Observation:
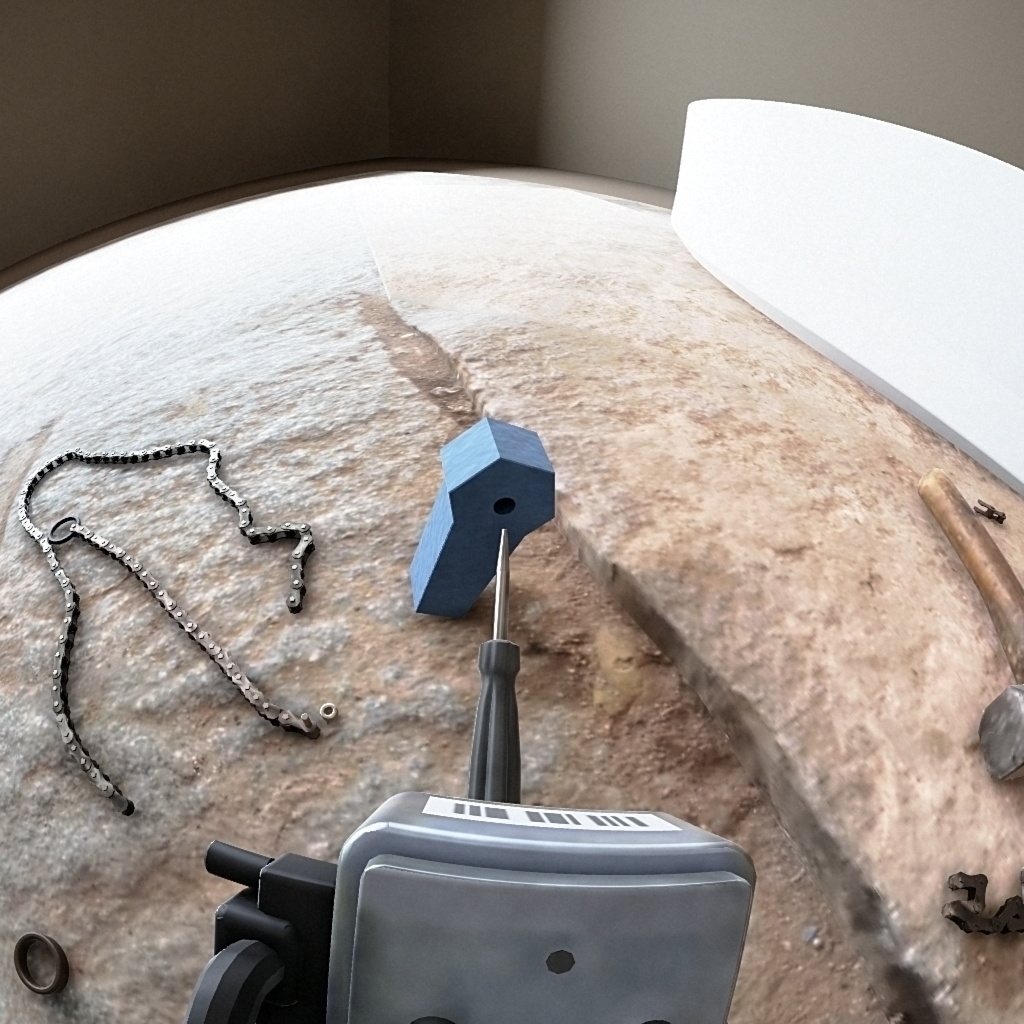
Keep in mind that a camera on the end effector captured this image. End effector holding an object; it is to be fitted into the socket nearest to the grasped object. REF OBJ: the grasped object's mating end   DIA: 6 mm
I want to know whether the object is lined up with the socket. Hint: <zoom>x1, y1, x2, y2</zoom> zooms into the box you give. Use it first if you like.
<zoom>440, 480, 580, 620</zoom>
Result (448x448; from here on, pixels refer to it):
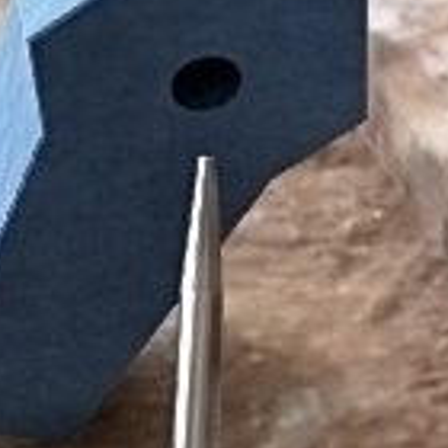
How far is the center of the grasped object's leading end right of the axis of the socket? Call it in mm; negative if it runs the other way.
-3.0
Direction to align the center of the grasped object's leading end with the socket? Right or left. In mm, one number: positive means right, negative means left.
3.0
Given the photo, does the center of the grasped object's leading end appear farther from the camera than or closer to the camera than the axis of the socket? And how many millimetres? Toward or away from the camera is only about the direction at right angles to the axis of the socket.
farther, 0.8 mm
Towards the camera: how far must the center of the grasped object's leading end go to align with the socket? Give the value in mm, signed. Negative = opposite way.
0.8
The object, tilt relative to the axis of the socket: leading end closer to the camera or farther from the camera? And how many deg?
closer, 15°
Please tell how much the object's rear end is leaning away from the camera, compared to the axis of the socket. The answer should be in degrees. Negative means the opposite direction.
15
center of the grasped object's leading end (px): [207, 159]
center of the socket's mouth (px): [206, 84]
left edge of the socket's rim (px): [171, 95]
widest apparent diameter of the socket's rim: 72 px
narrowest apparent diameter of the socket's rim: 52 px
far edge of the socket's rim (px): [213, 109]
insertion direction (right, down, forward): [-0.22, -0.66, 0.71]
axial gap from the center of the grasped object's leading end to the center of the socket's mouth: 13.6 mm
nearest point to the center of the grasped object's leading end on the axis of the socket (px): [226, 149]
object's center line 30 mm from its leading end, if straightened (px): [257, 324]
